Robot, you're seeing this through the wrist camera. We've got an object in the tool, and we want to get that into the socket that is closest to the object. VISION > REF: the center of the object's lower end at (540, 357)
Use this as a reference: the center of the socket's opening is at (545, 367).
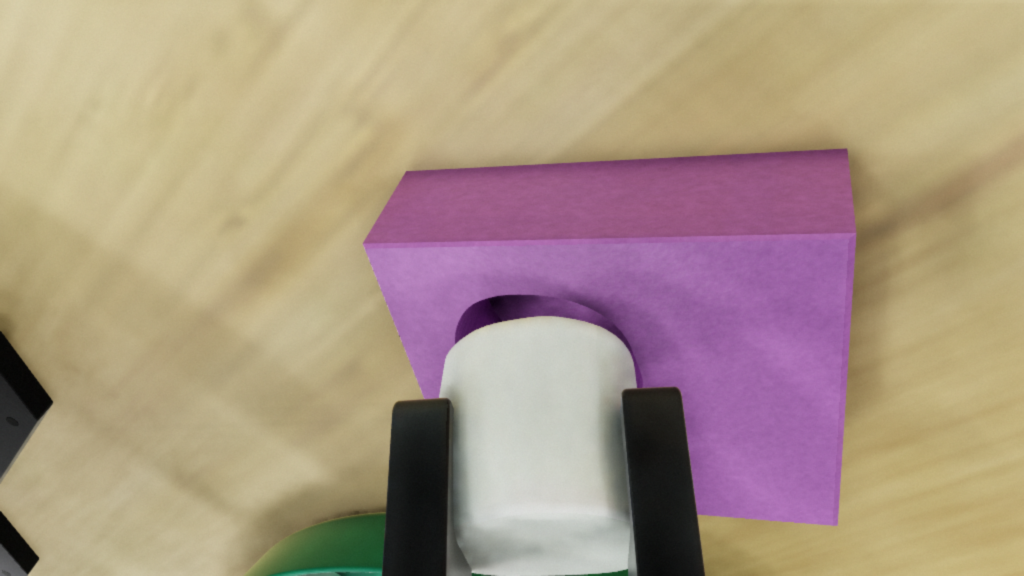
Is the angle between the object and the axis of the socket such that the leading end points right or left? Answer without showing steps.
left
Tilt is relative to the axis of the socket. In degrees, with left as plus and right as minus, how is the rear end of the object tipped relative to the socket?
-16°
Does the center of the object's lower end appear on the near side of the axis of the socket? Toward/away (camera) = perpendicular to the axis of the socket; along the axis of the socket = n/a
yes
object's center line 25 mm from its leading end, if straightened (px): (498, 498)
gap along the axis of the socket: 6.4 mm
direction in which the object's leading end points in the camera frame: [0.00, -0.84, 0.55]
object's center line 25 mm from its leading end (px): (545, 526)
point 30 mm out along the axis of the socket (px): (499, 527)
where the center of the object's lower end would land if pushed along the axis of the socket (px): (549, 327)
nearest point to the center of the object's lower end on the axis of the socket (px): (536, 397)
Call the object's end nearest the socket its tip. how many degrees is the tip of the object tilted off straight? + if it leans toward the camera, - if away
+13°
